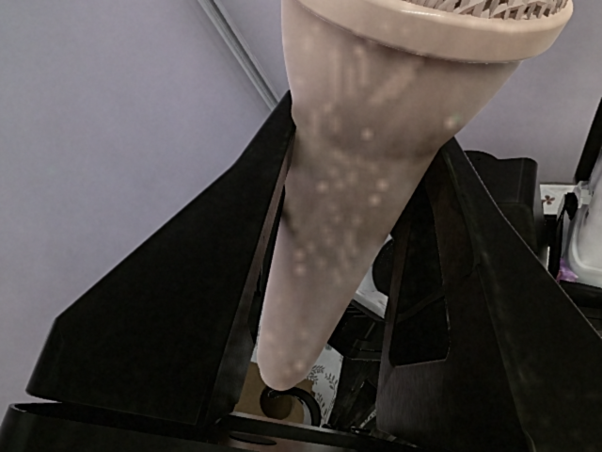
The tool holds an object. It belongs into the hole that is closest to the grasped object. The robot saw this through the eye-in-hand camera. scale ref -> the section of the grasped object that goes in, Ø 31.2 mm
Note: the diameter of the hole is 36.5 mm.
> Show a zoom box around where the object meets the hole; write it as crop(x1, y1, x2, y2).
crop(150, 212, 390, 452)
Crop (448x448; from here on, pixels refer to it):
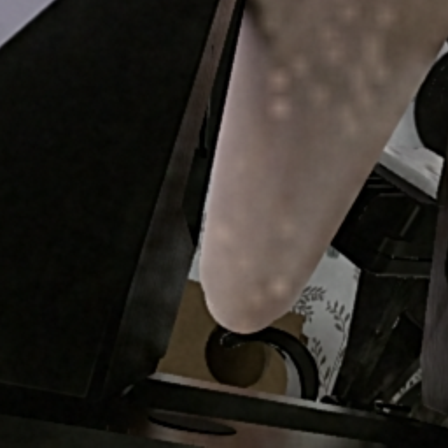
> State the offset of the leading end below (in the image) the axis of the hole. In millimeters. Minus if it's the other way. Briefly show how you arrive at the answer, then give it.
Leading end at [244, 292], hole at [238, 351]
Gap along the axis ≈ 191.1 mm
Pushed straight in, it lands at [206, 369]
Its miss has a component of 18.9 px toward the bottom of the picture
Scale that way ≈ 2.03 px/mm
Offset = 18.9 / 2.03 = 9.3 mm
Answer: 9.3
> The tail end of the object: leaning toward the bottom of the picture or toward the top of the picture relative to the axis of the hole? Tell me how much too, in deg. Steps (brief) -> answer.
Leading end at [244, 292]
50 mm back along its center line: [267, 228]
If it were straight, that would be at [266, 249]
The difference has a component of 21.9 px toward the top of the picture
At about 3.95 px/mm, that's 21.9 / 3.95 = 5.5 mm
Its tail end leans asin(5.5 / 50) = 6° that way, so its leading end points toward the bottom of the picture
Answer: Up, 6°
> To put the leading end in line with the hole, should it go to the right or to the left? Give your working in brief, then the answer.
Leading end at [244, 292], hole at [238, 351]
Gap along the axis ≈ 191.1 mm
Pushed straight in, it lands at [206, 369]
Its miss has a component of 31.6 px to the left
Scale that way ≈ 1.84 px/mm
Offset = 31.6 / 1.84 = 17.2 mm
Answer: Right
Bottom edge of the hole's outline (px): [237, 389]
